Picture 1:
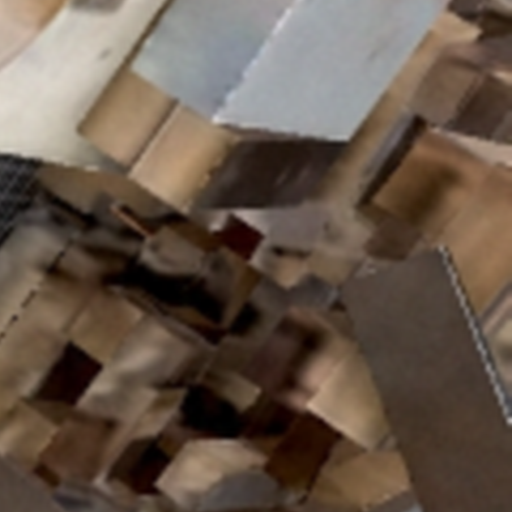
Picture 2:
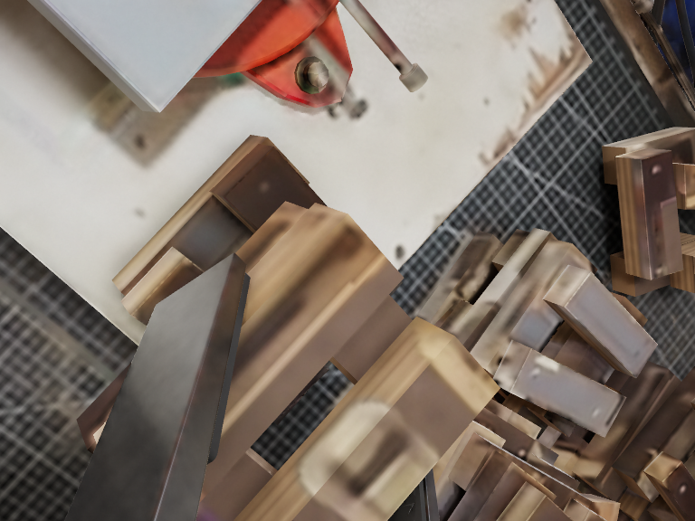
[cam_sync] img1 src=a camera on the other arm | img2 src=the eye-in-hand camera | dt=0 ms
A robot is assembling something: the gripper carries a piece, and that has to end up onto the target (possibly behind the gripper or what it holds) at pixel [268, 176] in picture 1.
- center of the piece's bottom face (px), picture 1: [381, 260]
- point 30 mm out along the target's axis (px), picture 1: [371, 244]
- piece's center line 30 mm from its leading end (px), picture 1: [493, 333]
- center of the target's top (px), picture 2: [236, 343]
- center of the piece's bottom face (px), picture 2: [267, 382]
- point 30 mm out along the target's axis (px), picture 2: [270, 376]
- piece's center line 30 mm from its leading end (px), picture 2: [314, 428]
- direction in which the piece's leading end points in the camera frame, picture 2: [-0.43, -0.20, 0.88]
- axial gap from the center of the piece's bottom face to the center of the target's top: 35 mm
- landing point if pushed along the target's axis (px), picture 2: [227, 343]
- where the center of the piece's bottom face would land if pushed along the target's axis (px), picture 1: [260, 181]
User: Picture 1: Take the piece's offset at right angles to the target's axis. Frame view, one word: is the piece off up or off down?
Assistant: down
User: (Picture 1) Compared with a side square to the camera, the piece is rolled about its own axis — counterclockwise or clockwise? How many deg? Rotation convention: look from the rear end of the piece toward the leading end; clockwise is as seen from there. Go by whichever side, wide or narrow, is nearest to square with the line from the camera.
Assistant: counterclockwise, 9°
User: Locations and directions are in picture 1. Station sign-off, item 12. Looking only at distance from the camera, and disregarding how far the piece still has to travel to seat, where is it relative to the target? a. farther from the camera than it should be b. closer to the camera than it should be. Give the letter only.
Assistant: b
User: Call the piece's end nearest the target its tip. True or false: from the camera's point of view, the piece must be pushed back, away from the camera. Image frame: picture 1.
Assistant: True
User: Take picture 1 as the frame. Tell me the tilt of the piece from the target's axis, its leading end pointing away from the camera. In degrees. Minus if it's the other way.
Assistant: -1
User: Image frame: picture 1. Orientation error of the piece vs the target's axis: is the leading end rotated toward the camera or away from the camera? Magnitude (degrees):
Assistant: toward, 1°
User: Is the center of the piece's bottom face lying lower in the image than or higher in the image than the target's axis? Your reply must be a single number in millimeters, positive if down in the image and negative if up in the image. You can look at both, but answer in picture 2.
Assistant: 0
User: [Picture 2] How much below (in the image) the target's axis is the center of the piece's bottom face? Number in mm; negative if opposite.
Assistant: 0
